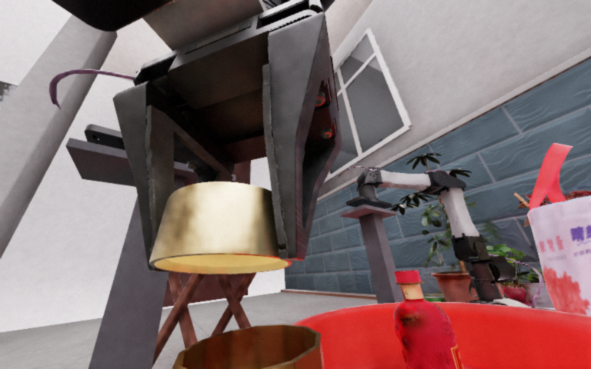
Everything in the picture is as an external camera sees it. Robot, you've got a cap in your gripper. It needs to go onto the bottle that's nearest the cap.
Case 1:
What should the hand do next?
Tilt the cap's back end 3° to the left and 6° nearer to the camera, pivoting on its lower end. Move the cap 0.0091 m to the right and 0.0053 m nearer to the camera. Then push it straight on.
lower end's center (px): (227, 266)
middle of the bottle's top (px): (253, 342)
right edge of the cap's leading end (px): (290, 266)
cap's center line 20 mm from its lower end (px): (234, 215)
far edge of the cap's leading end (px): (229, 274)
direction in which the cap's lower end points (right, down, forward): [0.05, 0.86, -0.51]
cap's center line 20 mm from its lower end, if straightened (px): (230, 213)
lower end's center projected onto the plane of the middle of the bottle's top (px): (222, 342)
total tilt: 7°
